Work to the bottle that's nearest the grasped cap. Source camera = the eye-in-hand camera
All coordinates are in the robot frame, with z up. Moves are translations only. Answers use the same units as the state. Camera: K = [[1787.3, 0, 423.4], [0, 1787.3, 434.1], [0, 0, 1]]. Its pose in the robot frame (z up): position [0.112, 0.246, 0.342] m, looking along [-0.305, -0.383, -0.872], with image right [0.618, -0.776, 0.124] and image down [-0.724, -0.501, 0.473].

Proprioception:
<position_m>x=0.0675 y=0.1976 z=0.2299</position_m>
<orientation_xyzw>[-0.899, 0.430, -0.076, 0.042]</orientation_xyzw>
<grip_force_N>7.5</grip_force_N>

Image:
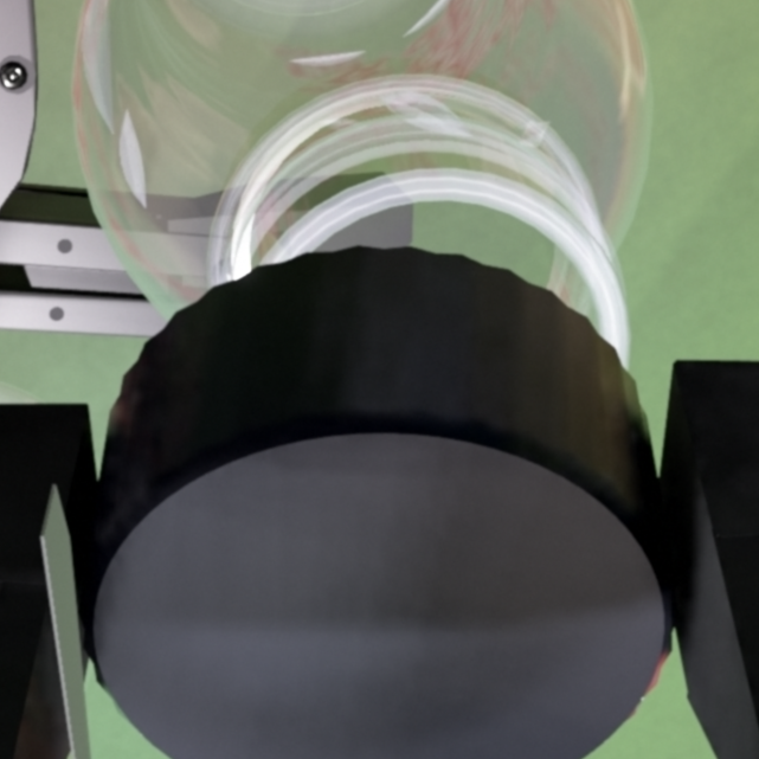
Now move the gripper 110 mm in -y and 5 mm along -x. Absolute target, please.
x=0.0625 y=0.0876 z=0.2299
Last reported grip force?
7.5 N
